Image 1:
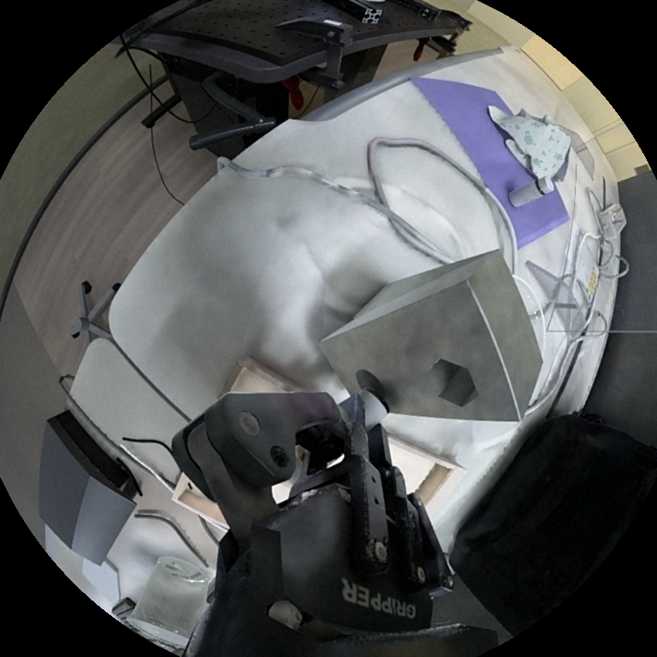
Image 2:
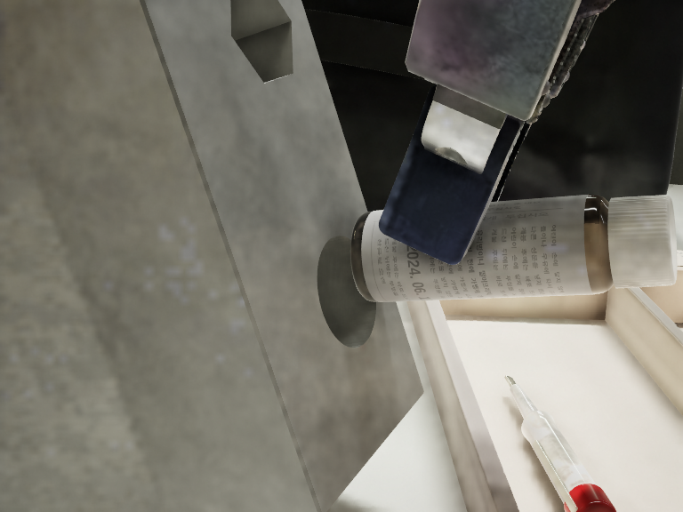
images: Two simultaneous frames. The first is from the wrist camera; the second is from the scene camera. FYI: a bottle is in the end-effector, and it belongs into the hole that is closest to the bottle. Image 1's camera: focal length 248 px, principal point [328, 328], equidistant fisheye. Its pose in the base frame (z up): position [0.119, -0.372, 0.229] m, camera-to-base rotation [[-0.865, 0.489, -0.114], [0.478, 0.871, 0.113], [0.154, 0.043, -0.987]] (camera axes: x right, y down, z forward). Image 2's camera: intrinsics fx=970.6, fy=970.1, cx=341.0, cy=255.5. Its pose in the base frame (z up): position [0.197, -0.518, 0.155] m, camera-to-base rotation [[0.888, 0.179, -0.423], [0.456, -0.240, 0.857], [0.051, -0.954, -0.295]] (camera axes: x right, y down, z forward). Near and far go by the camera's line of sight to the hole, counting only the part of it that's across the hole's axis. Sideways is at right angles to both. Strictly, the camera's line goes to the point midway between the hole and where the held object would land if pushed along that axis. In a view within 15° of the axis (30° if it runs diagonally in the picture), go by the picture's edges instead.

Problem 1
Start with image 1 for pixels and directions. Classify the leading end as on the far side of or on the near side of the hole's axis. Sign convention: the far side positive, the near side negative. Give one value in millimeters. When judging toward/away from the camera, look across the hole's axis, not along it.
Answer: -2.5
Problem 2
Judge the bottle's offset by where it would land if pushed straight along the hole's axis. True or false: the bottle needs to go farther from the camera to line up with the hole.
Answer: True
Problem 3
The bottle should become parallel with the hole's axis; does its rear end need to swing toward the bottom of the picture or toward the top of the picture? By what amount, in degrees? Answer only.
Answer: up, 1°
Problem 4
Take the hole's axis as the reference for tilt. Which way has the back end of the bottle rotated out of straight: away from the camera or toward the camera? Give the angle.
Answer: Away from the camera, 10°
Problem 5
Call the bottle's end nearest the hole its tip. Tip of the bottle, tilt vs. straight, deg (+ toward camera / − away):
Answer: 10°
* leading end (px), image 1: [378, 399]
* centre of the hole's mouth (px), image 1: [371, 386]
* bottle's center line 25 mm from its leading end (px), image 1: [350, 424]
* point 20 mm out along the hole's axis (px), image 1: [350, 404]
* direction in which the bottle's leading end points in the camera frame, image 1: [0.76, -0.57, 0.31]
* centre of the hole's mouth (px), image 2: [348, 291]
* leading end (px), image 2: [364, 257]
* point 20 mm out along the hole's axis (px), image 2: [416, 279]
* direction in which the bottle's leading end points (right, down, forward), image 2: [-0.92, 0.05, 0.39]
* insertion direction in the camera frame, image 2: [-0.85, 0.17, 0.50]
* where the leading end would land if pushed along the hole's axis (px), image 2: [354, 259]
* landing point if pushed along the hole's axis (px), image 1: [381, 396]
